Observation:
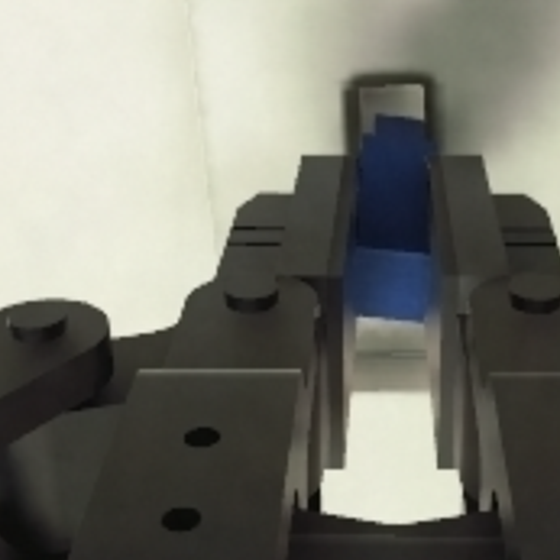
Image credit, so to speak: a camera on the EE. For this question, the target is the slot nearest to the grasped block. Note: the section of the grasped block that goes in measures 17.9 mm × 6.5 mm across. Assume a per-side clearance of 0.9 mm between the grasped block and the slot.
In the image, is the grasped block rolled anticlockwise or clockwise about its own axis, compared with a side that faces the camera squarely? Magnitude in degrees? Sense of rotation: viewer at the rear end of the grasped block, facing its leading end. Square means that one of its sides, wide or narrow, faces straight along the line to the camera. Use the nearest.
5° clockwise
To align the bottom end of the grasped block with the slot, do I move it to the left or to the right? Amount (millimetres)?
0 mm
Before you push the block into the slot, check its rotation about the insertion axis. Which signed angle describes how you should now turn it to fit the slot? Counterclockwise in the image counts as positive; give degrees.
+6°
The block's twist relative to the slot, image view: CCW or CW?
CW
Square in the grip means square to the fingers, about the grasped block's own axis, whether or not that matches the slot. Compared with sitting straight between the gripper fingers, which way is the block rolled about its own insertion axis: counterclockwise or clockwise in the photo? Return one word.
clockwise
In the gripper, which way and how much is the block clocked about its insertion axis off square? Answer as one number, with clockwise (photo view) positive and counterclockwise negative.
5°
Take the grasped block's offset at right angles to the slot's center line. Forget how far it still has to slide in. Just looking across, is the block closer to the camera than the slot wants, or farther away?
farther away
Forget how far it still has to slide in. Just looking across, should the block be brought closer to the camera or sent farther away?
closer
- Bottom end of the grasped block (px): [392, 176]
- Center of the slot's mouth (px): [393, 154]
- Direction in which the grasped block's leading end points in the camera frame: [0.03, -0.53, 0.85]
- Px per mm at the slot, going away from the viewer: 6.6
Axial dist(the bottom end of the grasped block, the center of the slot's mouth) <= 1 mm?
No
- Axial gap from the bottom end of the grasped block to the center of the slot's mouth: 3 mm
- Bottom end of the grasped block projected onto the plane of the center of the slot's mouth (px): [392, 164]
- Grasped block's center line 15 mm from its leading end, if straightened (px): [392, 236]
